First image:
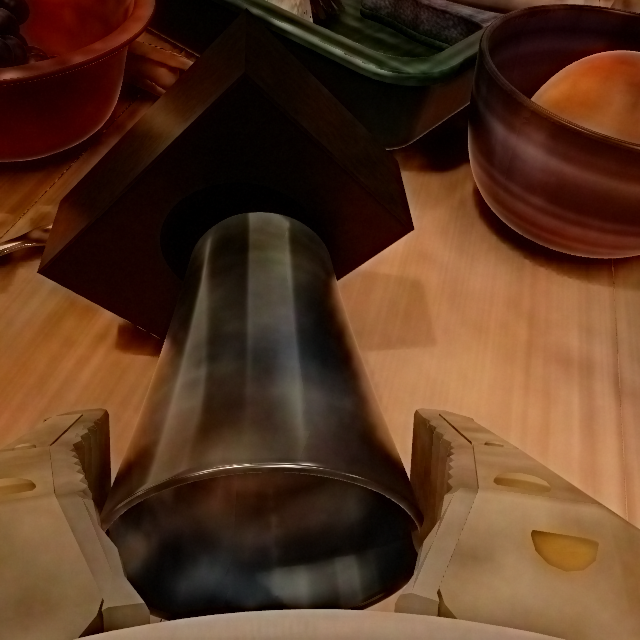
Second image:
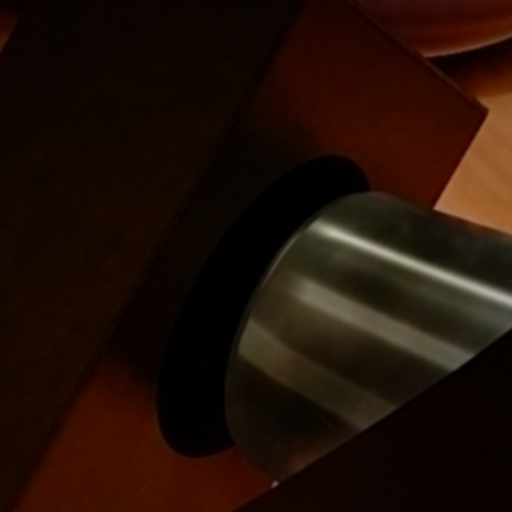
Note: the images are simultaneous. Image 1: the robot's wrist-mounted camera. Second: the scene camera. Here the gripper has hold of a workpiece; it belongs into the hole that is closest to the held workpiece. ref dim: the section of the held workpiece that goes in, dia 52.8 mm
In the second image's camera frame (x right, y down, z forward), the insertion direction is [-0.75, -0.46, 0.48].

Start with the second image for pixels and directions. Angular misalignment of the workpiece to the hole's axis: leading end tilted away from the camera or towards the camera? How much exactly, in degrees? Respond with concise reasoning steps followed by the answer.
If it were straight, the workpiece would be seen about 65° from end-on
It's seen about 61° from end-on
Its back end leans 65 - 61 = 4° towards the camera, so its leading end points away from the camera
So: 4 degrees away

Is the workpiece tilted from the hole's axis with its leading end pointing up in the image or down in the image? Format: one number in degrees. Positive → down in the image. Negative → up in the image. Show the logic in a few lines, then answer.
Leading end at (313, 326)
20 mm back along its center line: (413, 375)
If it were straight, that would be at (413, 386)
The difference has a component of 9.0 px up in the image
At about 6.4 px/mm, that's 9.0 / 6.4 = 1.4 mm
Its back end leans asin(1.4 / 20) = 4° that way, so its leading end points down in the image
So: 4

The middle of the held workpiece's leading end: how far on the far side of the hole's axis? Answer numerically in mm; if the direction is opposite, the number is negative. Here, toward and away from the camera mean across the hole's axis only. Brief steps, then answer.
The second image: leading end at (313, 326), hole at (267, 308)
The first image: leading end at (261, 267), hole at (240, 247)
Let g be the gap along the axis, d the offset away from the second image's camera, and s the offset downward in the second image
s ≈ -1.2 mm
In the second image it looks 7.6 mm out along the axis: 0.9 g + 0.43 d = 7.6
In the first image it looks 7.3 mm across the axis (right is positive): 0.73 d - 0.68 s = 7.3
Solving: g = 4.2 mm, d = 8.9 mm
So: 8.9
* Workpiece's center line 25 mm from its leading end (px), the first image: (261, 316)
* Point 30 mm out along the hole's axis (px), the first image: (238, 312)
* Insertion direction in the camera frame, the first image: [-0.06, -0.75, 0.65]
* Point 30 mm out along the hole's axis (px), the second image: (420, 399)
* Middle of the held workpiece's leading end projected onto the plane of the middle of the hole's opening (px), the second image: (292, 314)
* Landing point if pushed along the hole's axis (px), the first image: (261, 258)
